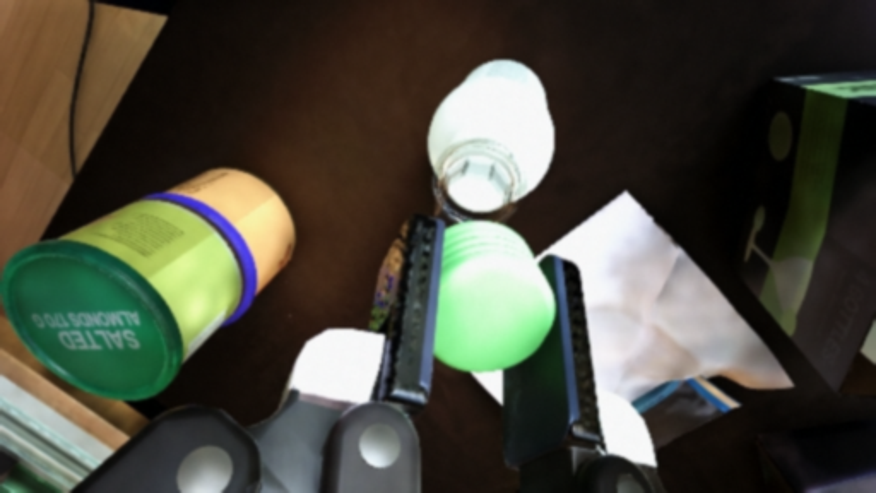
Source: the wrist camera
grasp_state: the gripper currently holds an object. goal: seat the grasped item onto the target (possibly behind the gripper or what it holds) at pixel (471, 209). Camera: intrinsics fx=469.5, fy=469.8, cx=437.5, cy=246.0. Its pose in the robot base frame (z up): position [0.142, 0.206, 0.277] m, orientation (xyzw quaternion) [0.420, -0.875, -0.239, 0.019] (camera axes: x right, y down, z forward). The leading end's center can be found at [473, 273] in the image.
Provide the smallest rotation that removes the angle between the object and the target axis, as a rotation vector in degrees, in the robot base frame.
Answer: [-11, 10, 0]
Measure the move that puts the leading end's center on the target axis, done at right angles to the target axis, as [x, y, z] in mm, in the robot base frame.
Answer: [5.2, 0.0, 0.0]
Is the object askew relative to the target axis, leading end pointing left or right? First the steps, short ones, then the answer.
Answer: Leading end at [473, 273]
10 mm back along its center line: [481, 298]
If it were straight, that would be at [468, 298]
The difference has a component of 13.1 px right
At about 5.18 px/mm, that's 13.1 / 5.18 = 2.5 mm
Its tail end leans asin(2.5 / 10) = 14° that way, so its leading end points left
So: left
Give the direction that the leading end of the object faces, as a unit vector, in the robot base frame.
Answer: [0.18, 0.18, -0.97]
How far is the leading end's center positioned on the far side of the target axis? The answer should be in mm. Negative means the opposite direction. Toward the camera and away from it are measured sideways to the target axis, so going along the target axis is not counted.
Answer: 3.2
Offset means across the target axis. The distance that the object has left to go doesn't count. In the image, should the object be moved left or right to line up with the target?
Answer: Left
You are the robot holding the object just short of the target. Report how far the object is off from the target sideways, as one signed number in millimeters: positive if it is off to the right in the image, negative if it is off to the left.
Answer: +4.1 mm
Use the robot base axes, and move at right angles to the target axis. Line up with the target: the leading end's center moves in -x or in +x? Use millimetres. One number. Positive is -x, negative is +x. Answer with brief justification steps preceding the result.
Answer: Move right ≈ -4.1 mm, along [-0.79, -0.62, 0.00]
Move away from the camera ≈ -3.2 mm, along [-0.62, 0.79, 0.00]
x: -4.1 × -0.79 + -3.2 × -0.62 = 5.2 mm
So: -5.2
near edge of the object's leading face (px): [486, 218]
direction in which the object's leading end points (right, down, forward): [-0.09, -0.45, 0.89]
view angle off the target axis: 22°
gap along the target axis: 26.7 mm
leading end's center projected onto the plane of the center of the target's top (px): [483, 223]
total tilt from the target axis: 15°
